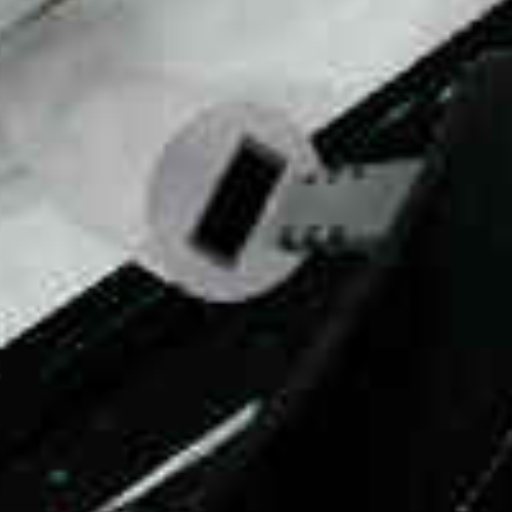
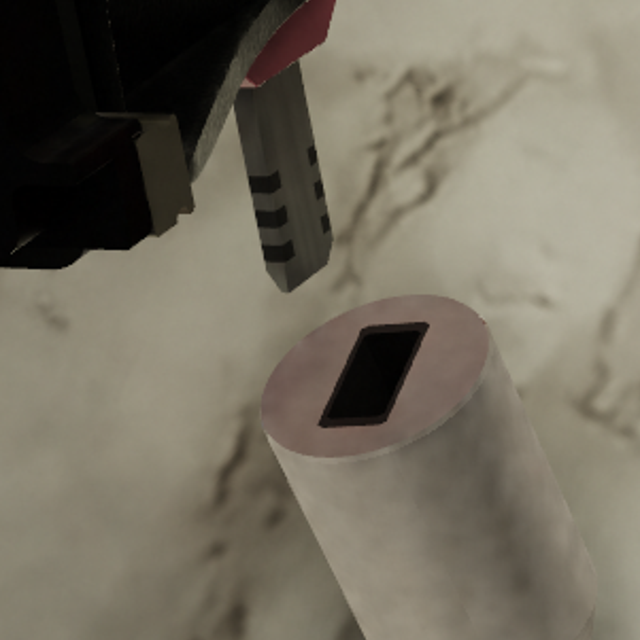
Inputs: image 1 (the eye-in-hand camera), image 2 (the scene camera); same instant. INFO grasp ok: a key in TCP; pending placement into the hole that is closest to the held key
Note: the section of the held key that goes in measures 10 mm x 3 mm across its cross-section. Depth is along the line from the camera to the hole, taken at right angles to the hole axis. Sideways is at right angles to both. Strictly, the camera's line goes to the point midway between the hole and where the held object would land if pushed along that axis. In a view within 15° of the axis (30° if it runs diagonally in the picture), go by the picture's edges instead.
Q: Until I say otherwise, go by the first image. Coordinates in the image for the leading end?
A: (277, 214)
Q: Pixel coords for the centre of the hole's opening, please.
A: (238, 202)
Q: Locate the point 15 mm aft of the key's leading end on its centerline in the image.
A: (367, 207)
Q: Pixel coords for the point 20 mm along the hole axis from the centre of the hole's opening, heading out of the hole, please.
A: (320, 235)
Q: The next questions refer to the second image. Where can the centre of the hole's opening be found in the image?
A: (373, 374)
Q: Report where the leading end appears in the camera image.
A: (304, 279)
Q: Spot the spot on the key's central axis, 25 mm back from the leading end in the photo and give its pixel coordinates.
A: (262, 65)
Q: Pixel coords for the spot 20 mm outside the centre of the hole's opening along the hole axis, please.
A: (310, 238)
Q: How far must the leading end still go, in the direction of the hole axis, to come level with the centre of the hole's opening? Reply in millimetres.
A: 14.2 mm
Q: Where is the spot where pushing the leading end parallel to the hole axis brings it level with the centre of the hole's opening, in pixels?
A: (349, 375)
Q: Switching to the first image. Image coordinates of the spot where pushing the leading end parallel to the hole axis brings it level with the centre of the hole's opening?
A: (221, 192)
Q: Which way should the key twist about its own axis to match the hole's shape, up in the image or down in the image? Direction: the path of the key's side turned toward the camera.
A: Down
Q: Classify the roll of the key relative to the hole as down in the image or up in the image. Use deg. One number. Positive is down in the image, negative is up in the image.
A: -8
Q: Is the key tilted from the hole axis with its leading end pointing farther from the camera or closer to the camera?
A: Closer
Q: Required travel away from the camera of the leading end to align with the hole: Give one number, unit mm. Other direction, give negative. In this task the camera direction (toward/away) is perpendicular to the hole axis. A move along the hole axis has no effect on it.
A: 3.0
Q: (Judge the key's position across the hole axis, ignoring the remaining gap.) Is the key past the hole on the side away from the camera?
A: No
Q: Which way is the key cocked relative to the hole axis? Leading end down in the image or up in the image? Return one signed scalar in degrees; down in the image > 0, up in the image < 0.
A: 17
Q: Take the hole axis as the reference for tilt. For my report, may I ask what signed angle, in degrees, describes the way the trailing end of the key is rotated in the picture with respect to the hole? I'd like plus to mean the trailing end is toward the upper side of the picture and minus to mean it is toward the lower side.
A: +17°
